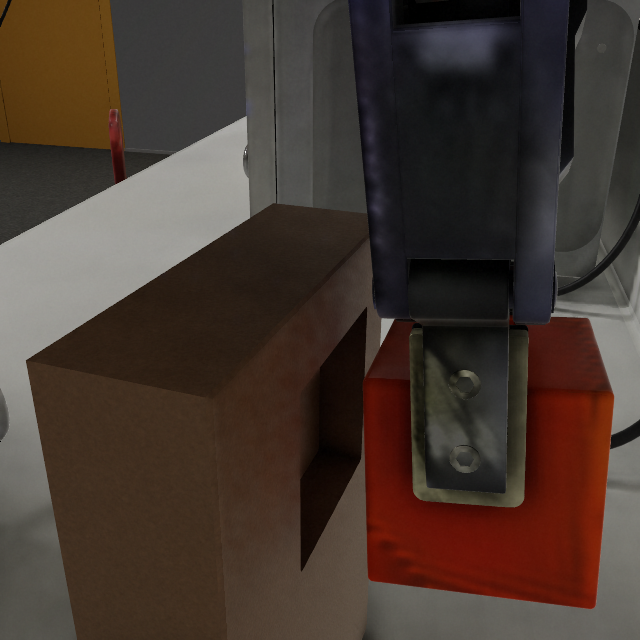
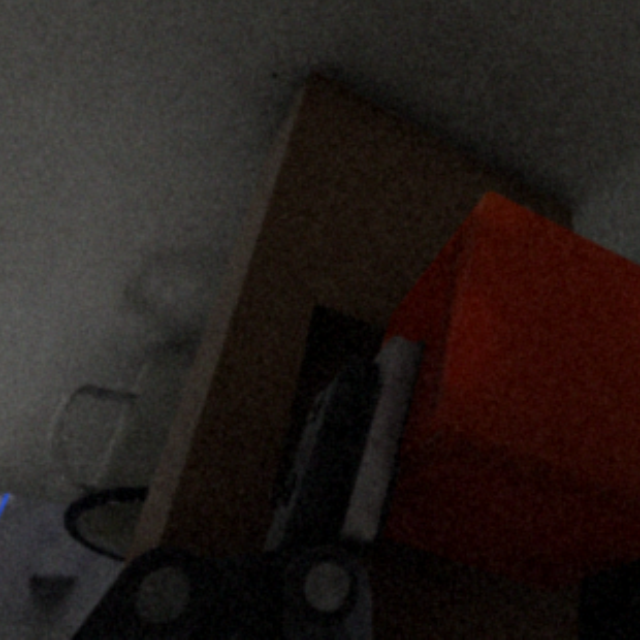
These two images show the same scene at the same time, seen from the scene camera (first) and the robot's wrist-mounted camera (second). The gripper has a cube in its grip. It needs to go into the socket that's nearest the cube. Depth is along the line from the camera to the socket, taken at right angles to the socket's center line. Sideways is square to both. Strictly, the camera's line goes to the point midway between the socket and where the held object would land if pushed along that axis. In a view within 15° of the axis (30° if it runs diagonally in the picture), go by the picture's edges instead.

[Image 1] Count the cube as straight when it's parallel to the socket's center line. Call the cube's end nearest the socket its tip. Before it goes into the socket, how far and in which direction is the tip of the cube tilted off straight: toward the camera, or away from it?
2° toward the camera

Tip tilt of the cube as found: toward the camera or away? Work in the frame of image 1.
As found, the tip is tilted 2° toward the camera.

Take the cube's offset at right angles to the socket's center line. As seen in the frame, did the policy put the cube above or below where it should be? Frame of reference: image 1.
Above

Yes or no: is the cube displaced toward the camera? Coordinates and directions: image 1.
Yes

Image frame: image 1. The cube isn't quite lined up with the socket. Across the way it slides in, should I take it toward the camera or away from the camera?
away

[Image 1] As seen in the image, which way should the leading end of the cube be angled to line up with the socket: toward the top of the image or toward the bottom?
top

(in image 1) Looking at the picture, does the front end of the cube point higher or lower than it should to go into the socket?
lower
